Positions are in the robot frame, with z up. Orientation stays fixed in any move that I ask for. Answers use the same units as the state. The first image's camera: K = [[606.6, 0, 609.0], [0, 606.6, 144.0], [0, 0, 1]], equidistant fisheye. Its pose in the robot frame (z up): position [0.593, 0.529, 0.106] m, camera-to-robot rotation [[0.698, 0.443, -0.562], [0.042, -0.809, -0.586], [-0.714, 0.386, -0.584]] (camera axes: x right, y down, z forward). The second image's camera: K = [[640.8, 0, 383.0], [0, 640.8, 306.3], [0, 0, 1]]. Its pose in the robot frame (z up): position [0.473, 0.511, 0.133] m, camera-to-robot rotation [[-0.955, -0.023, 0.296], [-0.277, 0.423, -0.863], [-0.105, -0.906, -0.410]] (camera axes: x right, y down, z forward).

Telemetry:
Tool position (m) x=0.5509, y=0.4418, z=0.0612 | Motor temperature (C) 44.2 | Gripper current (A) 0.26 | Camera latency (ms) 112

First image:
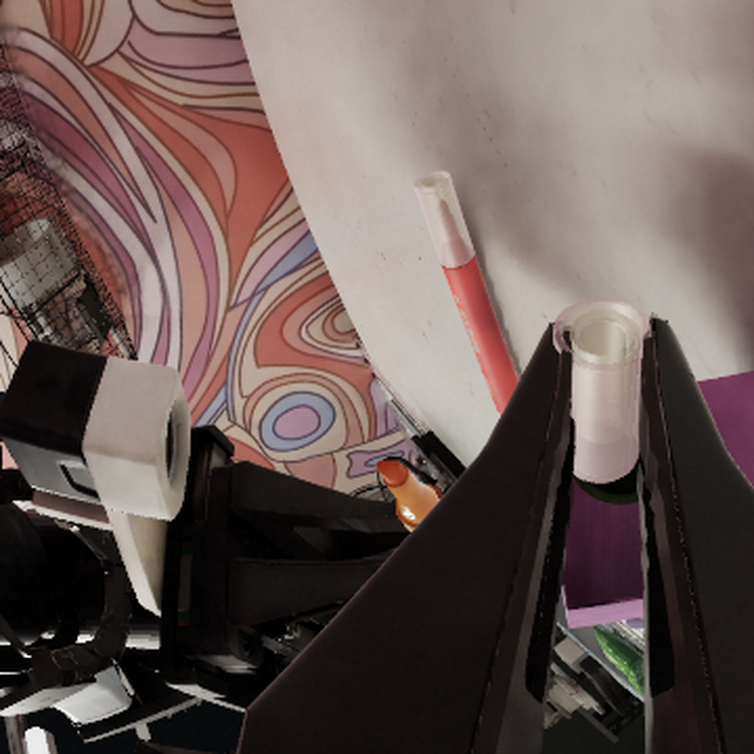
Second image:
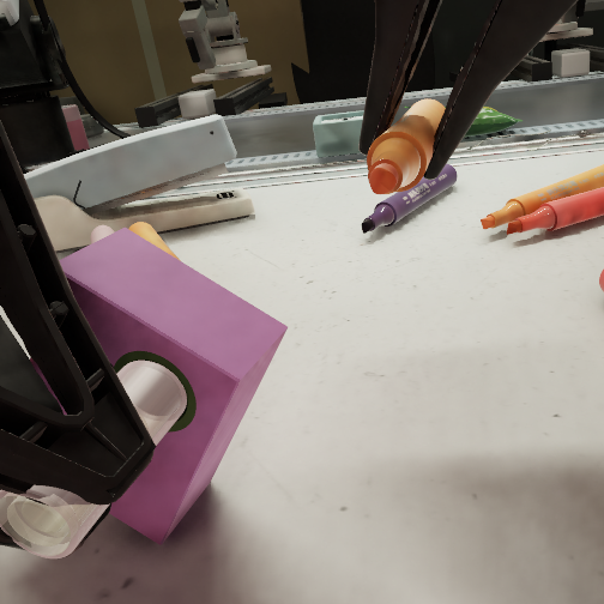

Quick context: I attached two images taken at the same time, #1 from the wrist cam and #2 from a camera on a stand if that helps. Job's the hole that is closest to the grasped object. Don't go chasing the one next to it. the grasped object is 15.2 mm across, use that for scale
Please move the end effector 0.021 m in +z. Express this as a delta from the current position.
x=0.0000, y=0.0000, z=0.0210
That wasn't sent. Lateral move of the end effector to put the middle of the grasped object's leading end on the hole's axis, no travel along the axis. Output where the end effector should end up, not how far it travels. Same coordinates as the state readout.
x=0.5540, y=0.4418, z=0.0584
